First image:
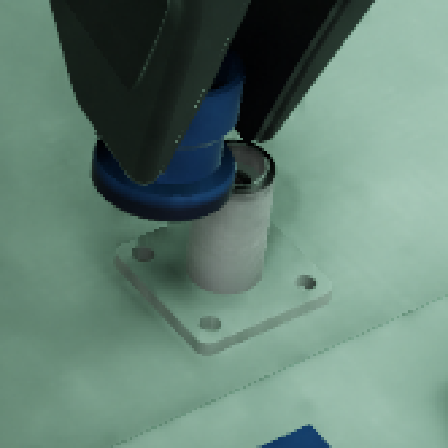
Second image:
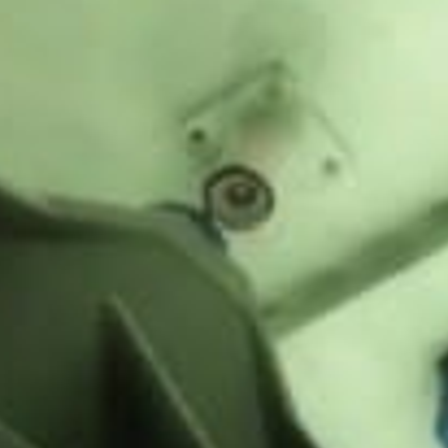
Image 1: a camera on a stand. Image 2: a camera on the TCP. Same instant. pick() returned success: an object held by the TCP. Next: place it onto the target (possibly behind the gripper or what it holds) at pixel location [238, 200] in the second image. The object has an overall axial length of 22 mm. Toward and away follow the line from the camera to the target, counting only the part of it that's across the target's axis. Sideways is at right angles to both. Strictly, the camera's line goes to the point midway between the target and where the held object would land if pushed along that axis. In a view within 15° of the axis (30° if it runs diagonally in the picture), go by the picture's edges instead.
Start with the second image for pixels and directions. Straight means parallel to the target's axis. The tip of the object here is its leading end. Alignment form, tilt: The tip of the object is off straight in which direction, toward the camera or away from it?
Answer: The tip is off straight by 7° away from the camera.
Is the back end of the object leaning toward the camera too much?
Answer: Yes
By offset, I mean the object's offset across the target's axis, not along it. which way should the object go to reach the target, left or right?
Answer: right
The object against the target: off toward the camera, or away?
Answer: away
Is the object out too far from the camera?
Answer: Yes
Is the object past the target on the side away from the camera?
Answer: Yes
